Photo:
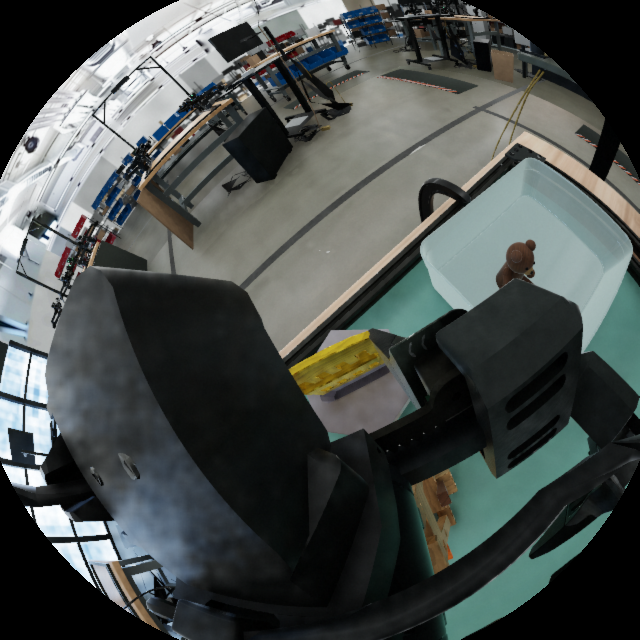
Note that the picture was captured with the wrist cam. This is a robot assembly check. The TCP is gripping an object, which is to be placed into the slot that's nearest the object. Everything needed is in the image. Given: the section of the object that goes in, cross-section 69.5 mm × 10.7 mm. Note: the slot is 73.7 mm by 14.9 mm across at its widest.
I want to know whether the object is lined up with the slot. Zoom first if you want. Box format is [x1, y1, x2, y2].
[270, 310, 420, 460]
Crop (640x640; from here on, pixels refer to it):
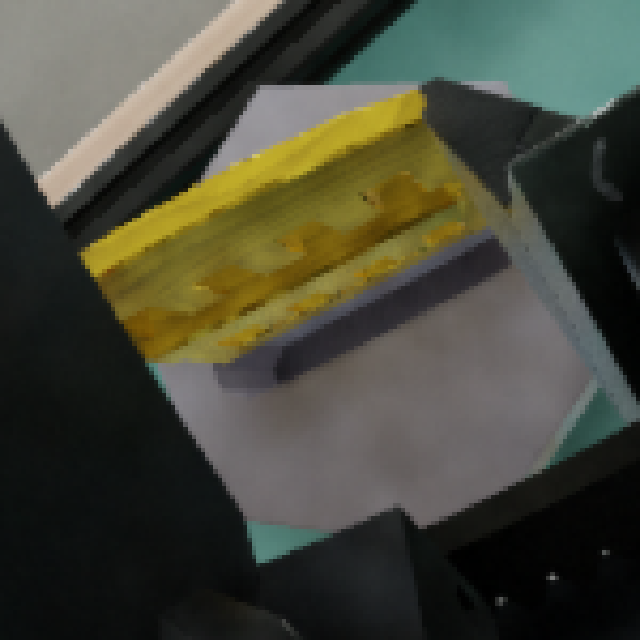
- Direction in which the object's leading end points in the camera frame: [0.39, 0.31, 0.87]
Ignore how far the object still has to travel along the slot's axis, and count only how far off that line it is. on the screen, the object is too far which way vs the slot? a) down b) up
b
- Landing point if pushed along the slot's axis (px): (361, 285)
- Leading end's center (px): (358, 284)
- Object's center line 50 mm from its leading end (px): (281, 255)
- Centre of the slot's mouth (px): (361, 306)
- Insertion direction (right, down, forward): [0.41, 0.31, 0.86]
